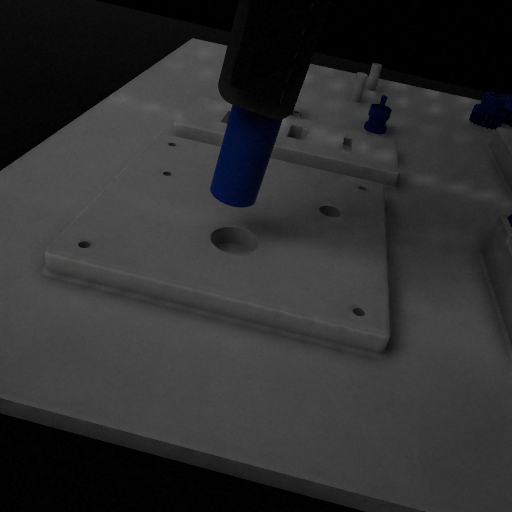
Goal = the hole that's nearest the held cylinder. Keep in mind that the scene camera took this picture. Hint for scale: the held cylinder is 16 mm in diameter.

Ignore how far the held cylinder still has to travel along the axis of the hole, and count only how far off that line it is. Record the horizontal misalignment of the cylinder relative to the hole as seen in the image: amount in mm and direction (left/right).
3.2 mm left
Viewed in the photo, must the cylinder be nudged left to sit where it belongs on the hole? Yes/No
No
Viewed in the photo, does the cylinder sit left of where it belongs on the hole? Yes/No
Yes
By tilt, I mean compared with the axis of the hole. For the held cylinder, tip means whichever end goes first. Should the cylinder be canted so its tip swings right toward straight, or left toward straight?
Right
